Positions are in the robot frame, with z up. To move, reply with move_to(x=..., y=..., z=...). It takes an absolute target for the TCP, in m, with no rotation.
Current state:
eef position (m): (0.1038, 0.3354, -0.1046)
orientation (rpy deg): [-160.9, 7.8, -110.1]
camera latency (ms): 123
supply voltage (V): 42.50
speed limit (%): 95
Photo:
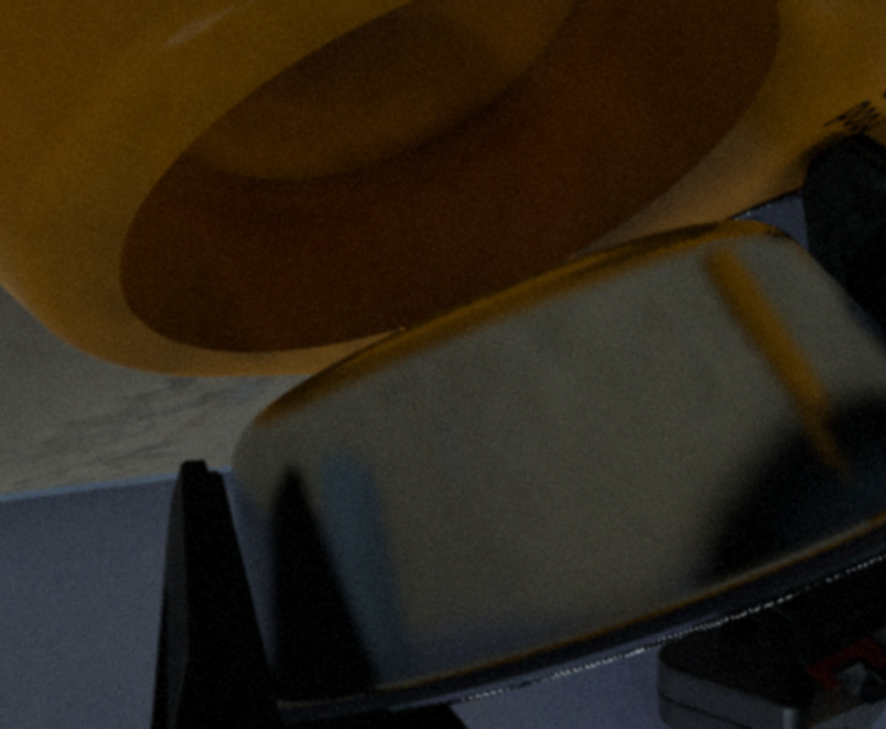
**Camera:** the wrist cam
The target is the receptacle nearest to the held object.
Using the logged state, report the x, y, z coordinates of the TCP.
(0.1038, 0.3354, -0.1046)
